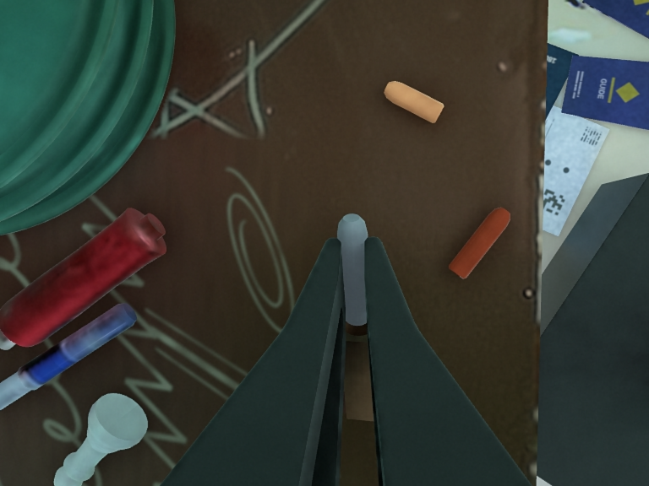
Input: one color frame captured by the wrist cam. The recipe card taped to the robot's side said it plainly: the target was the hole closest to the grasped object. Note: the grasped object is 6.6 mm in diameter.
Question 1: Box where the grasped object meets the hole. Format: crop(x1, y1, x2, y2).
crop(280, 200, 450, 370)
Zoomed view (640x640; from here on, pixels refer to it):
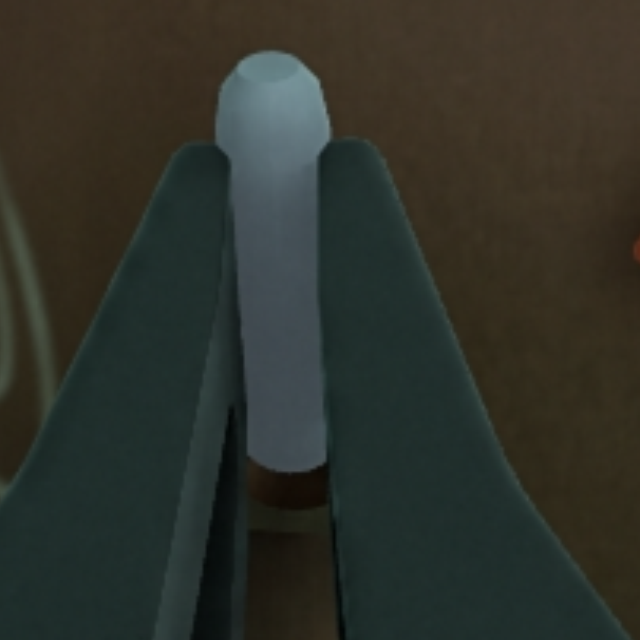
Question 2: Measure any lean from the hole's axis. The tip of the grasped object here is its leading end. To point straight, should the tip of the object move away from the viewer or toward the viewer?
toward
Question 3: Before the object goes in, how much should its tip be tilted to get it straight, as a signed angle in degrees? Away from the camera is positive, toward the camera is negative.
-6°
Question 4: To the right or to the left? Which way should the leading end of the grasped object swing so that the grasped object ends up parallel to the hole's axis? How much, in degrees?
0 degrees
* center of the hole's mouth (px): [298, 475]
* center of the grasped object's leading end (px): [292, 443]
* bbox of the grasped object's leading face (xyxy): [240, 410, 344, 478]
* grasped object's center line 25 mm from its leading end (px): [271, 111]
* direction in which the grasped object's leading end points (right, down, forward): [0.08, 0.85, 0.53]
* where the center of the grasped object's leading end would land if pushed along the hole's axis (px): [294, 474]
